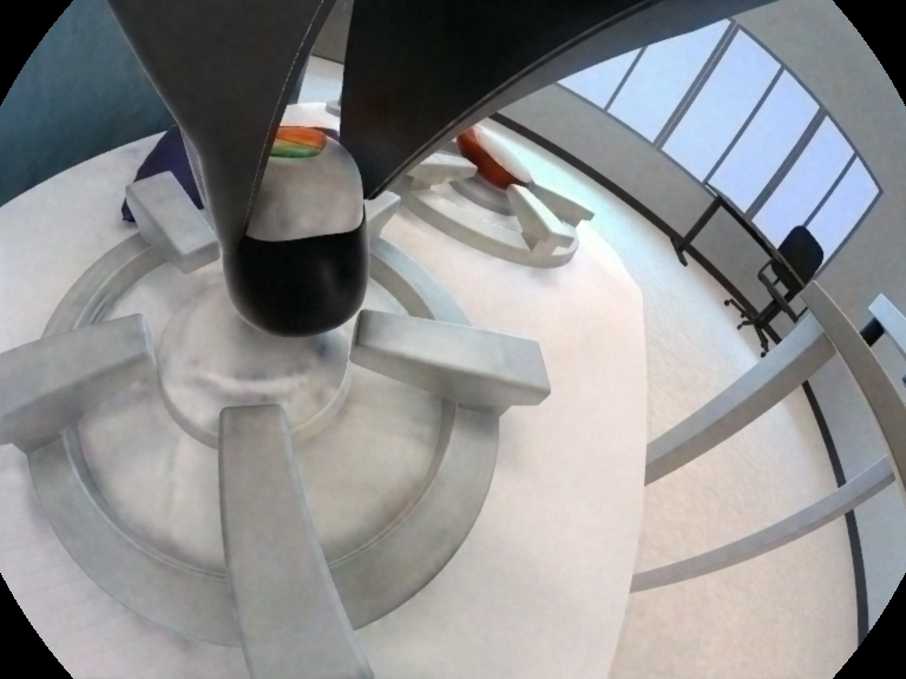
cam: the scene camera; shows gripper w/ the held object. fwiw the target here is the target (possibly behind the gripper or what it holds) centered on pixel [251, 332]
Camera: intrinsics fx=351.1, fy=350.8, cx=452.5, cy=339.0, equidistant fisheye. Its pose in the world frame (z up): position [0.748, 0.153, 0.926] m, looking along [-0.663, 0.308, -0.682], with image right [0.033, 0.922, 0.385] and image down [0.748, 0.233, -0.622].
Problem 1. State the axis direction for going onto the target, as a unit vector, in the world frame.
[0.00, 0.00, -1.00]
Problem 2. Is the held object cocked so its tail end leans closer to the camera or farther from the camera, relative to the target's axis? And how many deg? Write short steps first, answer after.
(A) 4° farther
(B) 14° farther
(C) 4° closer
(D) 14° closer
Bottom at [294, 280]
20 mm back along its center line: [298, 193]
If it were straight, that would be at [306, 197]
The difference has a component of 3.4 px farther from the camera
At about 2.69 px/mm, that's 3.4 / 2.69 = 1.3 mm
Its tail end leans asin(1.3 / 20) = 4° that way, so its bottom points closer to the camera
Answer: A
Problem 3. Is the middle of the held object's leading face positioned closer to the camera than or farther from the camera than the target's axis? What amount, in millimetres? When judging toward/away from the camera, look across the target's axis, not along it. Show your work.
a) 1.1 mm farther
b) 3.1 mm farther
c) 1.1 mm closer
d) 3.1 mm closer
Bottom at [294, 280], target at [251, 332]
Gap along the axis ≈ 13.2 mm
Pushed straight on, it lands at [290, 321]
Its miss has a component of 10.3 px farther from the camera
Scale that way ≈ 3.3 px/mm
Offset = 10.3 / 3.3 = 3.1 mm
Answer: b
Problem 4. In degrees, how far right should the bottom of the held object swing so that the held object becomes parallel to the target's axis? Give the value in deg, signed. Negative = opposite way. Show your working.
Bottom at [294, 280]
20 mm back along its center line: [298, 193]
If it were straight, that would be at [306, 197]
The difference has a component of 7.4 px left
At about 5.49 px/mm, that's 7.4 / 5.49 = 1.3 mm
Its tail end leans asin(1.3 / 20) = 4° that way, so its bottom points right
Answer: -4
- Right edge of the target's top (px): [325, 332]
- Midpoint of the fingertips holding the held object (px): [288, 195]
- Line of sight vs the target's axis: 40°
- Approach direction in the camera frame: [-0.38, 0.62, 0.68]
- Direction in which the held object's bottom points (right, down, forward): [-0.30, 0.67, 0.68]
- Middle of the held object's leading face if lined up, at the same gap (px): [249, 290]
